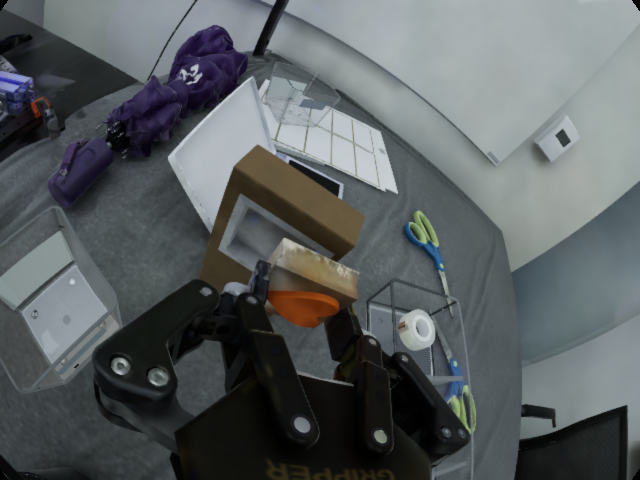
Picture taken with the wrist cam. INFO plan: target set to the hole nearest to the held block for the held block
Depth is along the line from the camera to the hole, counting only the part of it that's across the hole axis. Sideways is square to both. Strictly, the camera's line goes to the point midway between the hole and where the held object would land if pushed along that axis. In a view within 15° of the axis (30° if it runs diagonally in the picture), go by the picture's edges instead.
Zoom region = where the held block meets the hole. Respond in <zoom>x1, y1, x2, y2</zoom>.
<zoom>190, 110, 470, 390</zoom>
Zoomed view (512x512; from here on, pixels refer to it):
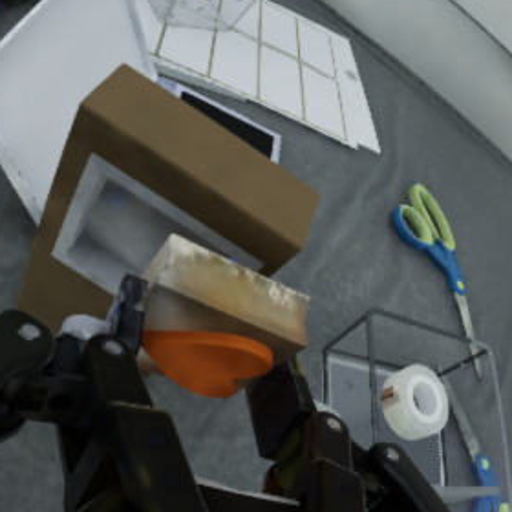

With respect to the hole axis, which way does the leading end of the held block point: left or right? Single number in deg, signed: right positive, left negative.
-10

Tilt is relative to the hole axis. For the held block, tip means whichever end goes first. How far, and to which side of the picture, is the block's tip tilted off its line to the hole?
10° to the left

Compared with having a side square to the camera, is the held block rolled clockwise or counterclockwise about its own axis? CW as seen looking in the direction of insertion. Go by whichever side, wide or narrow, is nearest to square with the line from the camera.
clockwise

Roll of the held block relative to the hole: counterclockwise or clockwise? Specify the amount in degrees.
0 degrees
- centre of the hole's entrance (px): (143,259)
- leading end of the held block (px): (207,304)
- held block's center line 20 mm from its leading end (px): (196,356)
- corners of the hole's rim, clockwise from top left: (101,172), (242,263), (176,325), (65,255)
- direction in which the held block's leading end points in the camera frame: [0.13, -0.72, 0.68]
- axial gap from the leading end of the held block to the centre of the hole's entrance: 8.4 mm
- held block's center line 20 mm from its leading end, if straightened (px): (185,353)
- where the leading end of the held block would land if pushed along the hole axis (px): (215,285)
